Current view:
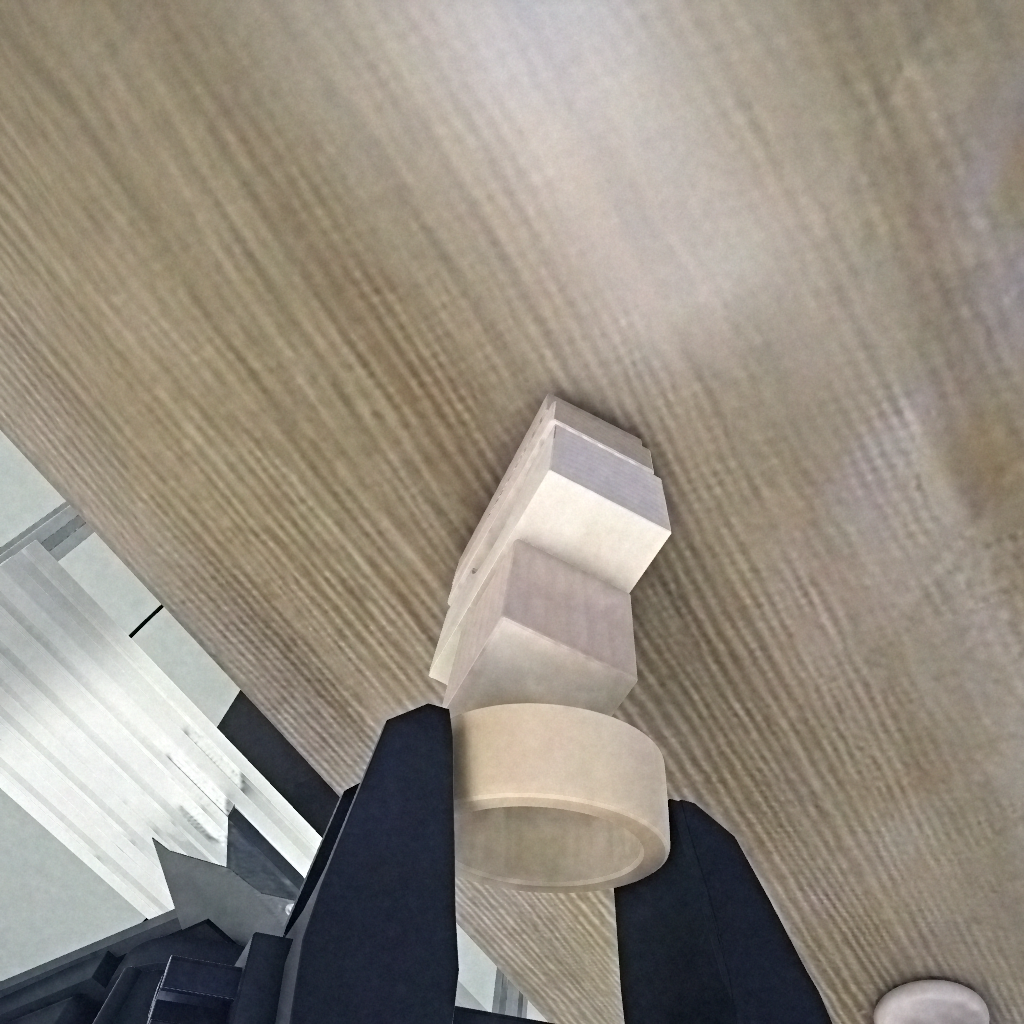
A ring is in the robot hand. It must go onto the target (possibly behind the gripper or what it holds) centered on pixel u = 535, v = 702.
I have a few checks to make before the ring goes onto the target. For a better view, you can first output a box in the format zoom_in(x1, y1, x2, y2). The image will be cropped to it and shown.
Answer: zoom_in(300, 530, 720, 950)
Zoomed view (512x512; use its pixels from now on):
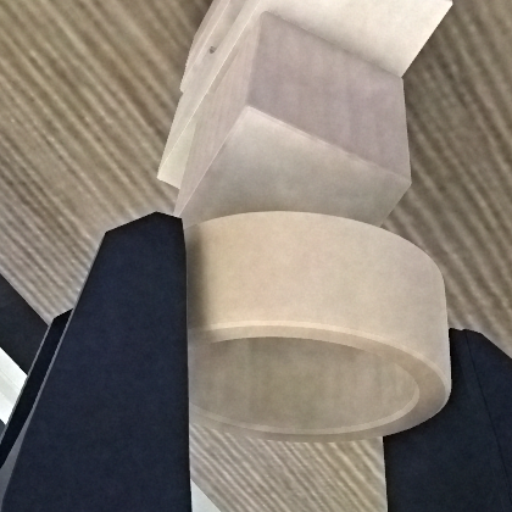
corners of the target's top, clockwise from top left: (245, 102), (416, 184), (324, 306), (165, 234)
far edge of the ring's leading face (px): (286, 345)
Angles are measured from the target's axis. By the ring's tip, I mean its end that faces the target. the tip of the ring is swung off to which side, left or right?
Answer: left
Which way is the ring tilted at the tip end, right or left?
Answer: Left
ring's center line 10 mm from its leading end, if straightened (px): (290, 340)
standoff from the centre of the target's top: 15.7 mm
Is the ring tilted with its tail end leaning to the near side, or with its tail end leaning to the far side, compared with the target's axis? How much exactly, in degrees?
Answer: 20° to the far side
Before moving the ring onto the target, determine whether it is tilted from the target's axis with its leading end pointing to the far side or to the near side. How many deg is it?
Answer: 20° to the near side
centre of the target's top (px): (287, 210)
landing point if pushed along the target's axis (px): (300, 212)
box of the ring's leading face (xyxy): [147, 210, 443, 345]
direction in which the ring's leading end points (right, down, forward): [0.07, -0.72, 0.69]
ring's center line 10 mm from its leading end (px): (291, 355)
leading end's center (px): (294, 285)
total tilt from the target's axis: 20°
